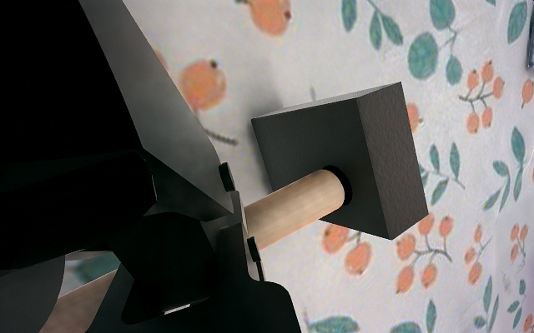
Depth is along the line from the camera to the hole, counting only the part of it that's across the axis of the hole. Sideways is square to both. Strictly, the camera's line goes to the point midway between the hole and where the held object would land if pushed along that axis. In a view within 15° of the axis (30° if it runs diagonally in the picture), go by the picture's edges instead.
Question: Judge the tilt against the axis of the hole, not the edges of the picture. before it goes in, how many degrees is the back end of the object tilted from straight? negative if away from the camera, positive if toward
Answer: -4°

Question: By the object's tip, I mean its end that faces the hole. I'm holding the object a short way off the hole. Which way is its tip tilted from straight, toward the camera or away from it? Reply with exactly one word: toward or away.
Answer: toward

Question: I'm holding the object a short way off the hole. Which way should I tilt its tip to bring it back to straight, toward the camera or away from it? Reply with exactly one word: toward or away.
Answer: away

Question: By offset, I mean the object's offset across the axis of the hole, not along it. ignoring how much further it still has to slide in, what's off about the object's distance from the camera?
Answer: it's too close

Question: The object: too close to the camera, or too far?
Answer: Too close

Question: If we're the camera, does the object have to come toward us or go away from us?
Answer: away from us
